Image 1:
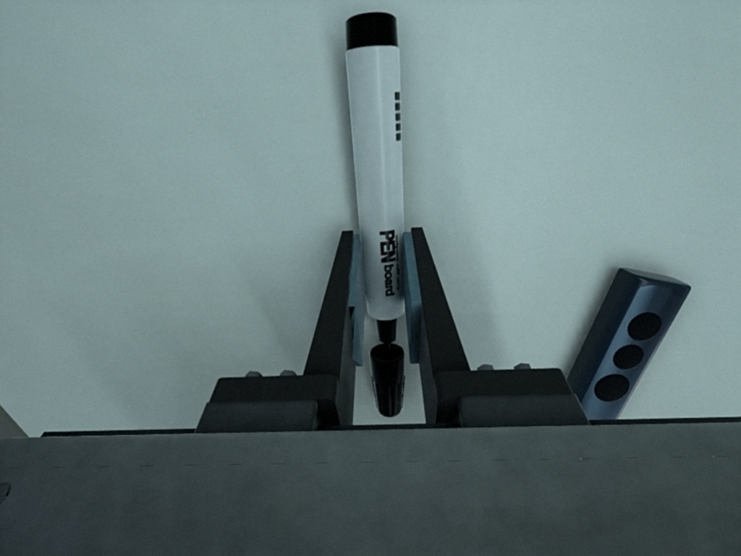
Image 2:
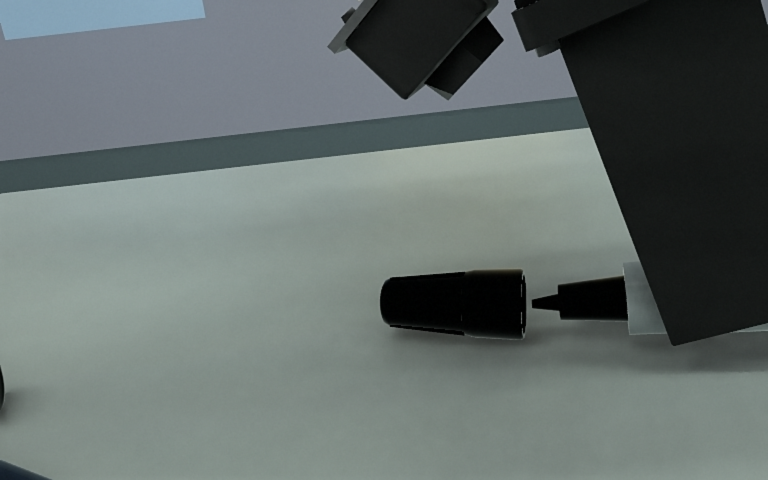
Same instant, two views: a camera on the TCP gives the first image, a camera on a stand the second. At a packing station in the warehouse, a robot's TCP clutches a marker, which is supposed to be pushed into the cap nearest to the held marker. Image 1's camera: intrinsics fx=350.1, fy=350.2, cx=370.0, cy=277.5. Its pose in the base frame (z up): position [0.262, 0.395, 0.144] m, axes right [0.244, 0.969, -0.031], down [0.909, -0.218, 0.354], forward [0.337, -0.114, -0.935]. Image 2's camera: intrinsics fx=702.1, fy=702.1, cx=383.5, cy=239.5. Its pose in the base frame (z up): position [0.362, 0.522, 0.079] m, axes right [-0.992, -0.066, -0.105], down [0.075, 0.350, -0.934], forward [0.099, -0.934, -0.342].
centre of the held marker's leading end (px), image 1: (388, 348)
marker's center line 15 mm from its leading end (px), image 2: (601, 299)

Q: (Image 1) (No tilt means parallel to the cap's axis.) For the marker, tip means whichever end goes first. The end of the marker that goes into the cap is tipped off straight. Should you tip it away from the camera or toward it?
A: toward

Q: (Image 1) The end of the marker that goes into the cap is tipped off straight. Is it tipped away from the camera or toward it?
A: away
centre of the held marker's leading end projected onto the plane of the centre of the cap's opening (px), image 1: (388, 352)
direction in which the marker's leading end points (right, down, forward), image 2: [-0.95, 0.09, 0.30]
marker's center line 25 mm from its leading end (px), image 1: (385, 299)
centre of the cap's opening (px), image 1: (387, 352)
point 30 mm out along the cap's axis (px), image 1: (384, 290)
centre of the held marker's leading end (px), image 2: (532, 304)
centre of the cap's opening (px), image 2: (523, 304)
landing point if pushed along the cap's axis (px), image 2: (523, 303)

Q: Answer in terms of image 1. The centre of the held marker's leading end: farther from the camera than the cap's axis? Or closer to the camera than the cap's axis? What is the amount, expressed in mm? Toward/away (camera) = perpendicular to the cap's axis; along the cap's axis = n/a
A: 0.3 mm closer

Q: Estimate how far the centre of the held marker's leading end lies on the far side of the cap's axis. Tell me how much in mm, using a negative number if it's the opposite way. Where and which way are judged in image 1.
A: -0.3
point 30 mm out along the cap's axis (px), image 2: (666, 306)

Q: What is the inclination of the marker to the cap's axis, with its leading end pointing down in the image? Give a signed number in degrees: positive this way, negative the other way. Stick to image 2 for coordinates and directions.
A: +4.5

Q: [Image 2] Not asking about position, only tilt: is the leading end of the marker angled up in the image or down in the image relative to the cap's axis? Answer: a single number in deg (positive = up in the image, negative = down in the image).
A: -4.5
